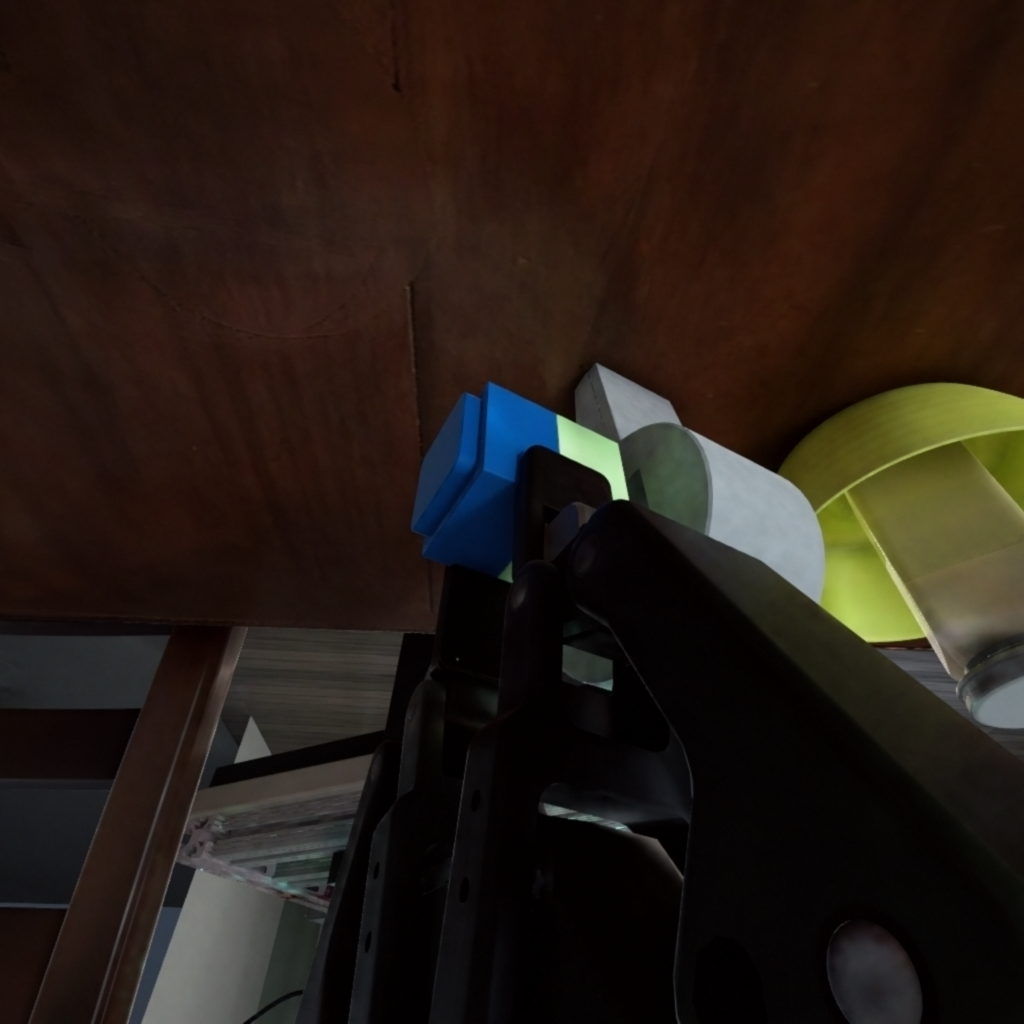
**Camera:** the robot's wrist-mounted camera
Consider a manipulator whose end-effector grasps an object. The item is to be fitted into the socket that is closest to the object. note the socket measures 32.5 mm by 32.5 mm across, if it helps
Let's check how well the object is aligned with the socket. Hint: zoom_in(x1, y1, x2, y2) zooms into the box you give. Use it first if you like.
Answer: zoom_in(330, 340, 710, 720)
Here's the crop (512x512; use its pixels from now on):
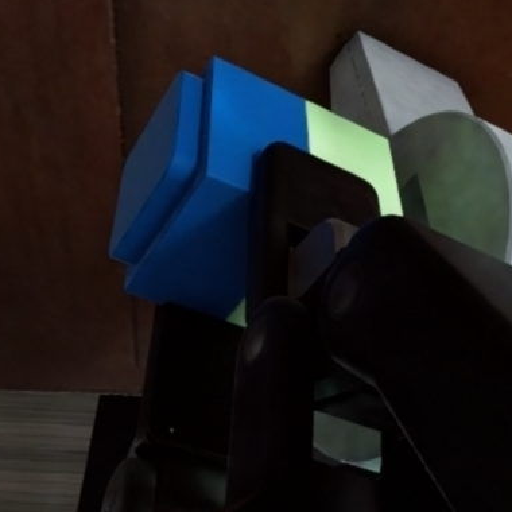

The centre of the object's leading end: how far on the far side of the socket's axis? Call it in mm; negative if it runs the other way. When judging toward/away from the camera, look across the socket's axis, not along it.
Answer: -2.8

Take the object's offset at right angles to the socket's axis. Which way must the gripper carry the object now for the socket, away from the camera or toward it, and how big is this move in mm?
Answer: Away from the camera, 2.8 mm.

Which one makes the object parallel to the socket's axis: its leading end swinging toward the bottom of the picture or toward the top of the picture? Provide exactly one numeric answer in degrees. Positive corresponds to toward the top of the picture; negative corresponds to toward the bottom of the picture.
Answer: 0.0

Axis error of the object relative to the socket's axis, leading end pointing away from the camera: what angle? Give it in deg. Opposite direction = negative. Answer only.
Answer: 0.8

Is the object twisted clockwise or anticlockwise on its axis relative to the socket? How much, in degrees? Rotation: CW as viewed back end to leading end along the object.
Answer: 1.3 degrees clockwise

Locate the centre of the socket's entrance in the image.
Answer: x=379, y=277

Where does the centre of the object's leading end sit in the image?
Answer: x=348, y=246

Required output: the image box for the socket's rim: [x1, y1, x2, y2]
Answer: [329, 171, 446, 386]

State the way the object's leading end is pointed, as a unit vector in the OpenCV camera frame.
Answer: [0.87, 0.34, 0.35]

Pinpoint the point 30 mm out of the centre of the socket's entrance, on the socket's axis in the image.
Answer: x=249, y=226

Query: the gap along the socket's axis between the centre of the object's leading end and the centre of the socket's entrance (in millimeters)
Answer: 10.5

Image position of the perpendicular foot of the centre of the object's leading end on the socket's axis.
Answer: x=335, y=260

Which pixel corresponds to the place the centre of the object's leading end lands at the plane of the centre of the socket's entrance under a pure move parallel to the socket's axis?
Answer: x=392, y=264

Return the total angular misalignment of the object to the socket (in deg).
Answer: 0.8
